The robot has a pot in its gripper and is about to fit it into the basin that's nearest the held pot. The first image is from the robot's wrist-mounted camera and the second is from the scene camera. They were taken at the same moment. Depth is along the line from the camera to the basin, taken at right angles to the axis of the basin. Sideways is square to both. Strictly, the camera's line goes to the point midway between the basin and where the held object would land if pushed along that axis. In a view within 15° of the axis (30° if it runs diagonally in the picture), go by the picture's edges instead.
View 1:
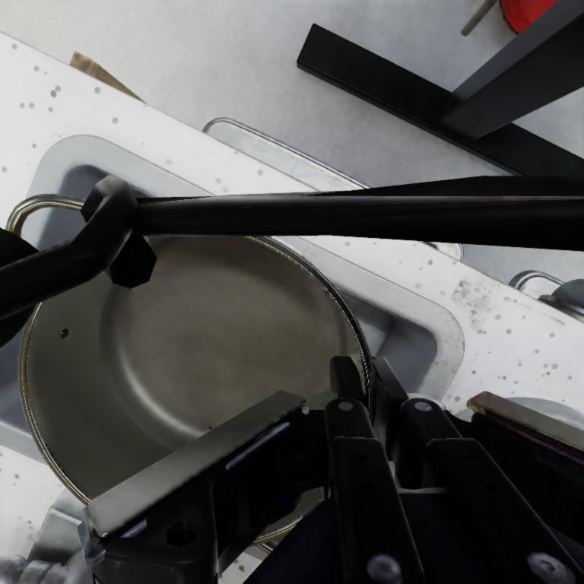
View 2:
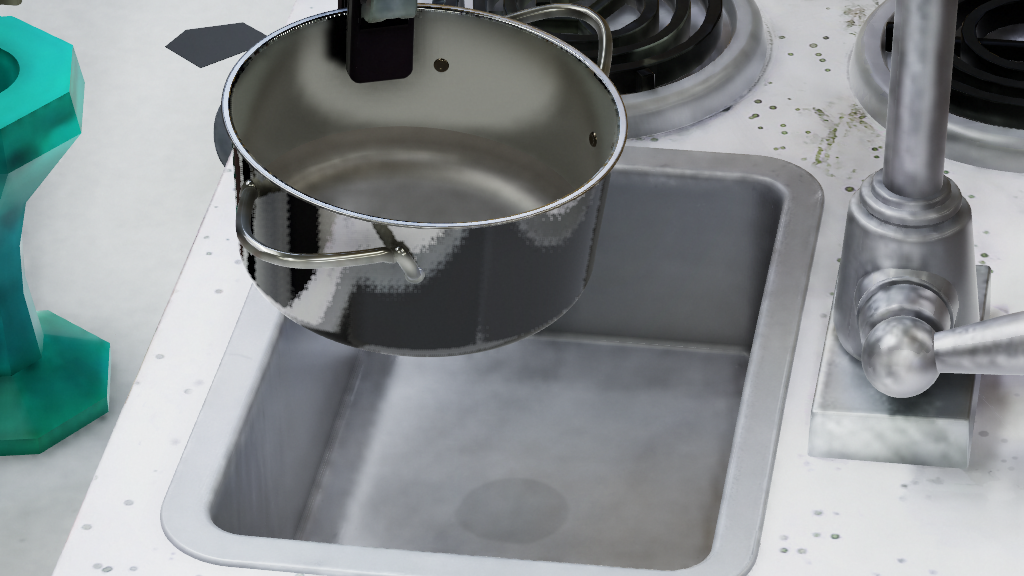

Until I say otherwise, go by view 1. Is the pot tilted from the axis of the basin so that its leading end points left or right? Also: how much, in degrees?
0°
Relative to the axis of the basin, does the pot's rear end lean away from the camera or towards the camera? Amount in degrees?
away, 6°
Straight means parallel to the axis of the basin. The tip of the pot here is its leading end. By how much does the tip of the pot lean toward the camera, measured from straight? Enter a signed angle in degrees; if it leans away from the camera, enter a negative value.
6°
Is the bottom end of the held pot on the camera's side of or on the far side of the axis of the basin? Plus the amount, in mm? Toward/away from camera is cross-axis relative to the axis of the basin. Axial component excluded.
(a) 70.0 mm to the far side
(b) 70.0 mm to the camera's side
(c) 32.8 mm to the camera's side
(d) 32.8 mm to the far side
c
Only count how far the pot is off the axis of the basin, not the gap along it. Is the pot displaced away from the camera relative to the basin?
No
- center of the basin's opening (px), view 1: (204, 375)
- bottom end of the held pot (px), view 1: (229, 341)
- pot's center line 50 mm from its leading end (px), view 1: (200, 387)
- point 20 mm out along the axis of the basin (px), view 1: (196, 388)
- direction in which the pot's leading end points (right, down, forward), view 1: [0.08, -0.24, 0.97]
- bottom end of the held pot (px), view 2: (414, 264)
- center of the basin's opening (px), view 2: (511, 343)
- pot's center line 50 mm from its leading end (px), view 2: (423, 138)
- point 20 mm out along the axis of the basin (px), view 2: (509, 293)
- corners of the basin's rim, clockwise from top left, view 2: (342, 147), (790, 177), (709, 574), (195, 531)
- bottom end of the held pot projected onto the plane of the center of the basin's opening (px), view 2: (417, 327)
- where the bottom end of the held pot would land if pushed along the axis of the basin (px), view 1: (236, 329)
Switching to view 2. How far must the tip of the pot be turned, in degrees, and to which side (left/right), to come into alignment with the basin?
5 degrees, right
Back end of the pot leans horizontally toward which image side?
Right
